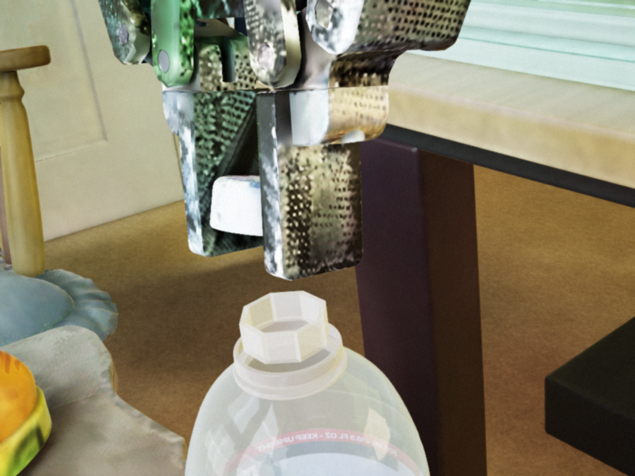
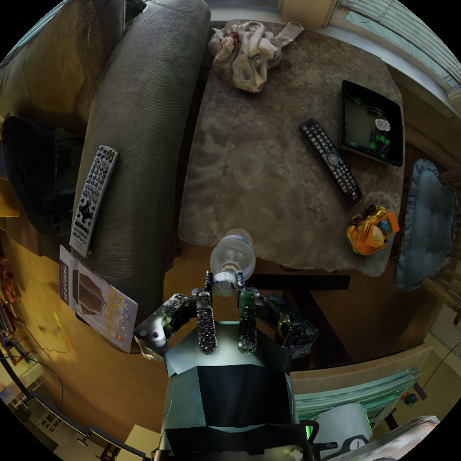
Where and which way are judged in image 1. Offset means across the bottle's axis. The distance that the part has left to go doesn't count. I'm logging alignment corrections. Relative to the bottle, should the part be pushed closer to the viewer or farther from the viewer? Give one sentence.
It should be pushed farther from the viewer.

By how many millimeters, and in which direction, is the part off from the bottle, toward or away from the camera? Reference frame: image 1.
3.4 mm toward the camera

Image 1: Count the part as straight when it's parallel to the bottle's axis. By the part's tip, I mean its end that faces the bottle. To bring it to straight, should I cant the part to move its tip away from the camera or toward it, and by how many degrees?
Tip away from the camera, 17.1°

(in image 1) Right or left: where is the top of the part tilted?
right

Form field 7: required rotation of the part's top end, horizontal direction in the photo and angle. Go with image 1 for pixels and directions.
Left, 11.7°

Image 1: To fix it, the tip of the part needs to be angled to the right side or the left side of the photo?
It needs to be angled to the right side.
